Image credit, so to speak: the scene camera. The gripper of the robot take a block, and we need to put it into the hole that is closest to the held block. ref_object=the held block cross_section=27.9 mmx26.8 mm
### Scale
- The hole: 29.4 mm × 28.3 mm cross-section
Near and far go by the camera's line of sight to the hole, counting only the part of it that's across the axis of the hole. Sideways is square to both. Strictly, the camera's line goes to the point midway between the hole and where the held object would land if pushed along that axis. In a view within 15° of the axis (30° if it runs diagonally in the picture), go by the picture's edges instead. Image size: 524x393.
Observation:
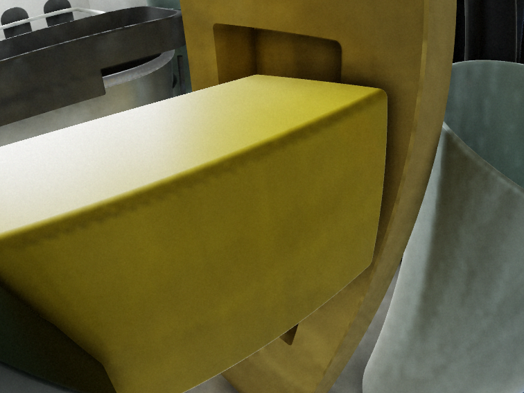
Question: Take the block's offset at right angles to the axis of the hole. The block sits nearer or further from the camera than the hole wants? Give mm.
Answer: Nearer, 6 mm.
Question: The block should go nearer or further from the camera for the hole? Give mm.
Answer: Further, 6 mm.
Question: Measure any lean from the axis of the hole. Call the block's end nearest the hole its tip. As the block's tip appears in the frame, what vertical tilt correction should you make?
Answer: Tip tilted up
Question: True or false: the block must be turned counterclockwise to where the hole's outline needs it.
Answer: False
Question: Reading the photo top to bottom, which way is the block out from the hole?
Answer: Toward the bottom
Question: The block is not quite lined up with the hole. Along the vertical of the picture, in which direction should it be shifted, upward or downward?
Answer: Upward
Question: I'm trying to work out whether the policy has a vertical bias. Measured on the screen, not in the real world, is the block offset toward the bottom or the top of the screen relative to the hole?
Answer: Bottom
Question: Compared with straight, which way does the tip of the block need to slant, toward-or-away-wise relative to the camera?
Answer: Away from the camera
